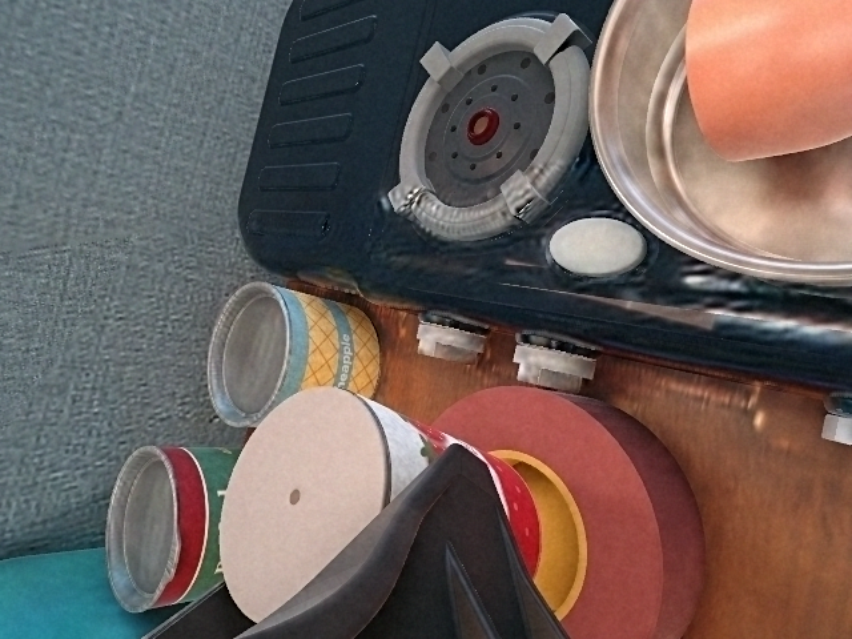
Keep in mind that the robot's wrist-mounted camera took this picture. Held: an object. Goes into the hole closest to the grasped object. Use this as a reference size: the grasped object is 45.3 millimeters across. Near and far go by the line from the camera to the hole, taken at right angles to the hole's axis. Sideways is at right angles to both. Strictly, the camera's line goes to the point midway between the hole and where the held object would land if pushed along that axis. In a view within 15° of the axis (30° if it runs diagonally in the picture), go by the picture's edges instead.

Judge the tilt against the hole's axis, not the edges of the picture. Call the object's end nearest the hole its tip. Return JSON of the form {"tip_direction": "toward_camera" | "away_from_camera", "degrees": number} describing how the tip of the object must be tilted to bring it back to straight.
{"tip_direction": "toward_camera", "degrees": 7}
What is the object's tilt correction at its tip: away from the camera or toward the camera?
The tip needs 7° toward the camera.
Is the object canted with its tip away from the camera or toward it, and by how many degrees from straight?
Tip away from the camera, 7°
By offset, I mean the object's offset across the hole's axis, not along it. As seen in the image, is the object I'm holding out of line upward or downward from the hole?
upward
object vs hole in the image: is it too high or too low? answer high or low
high
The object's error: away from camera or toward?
Toward the camera.
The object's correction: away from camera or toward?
Away from the camera.
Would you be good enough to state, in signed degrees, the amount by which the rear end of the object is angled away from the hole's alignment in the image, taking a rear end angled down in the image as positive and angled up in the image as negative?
-12°
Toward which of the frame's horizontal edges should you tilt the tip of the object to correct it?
Toward the top edge
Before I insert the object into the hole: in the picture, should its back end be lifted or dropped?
Dropped
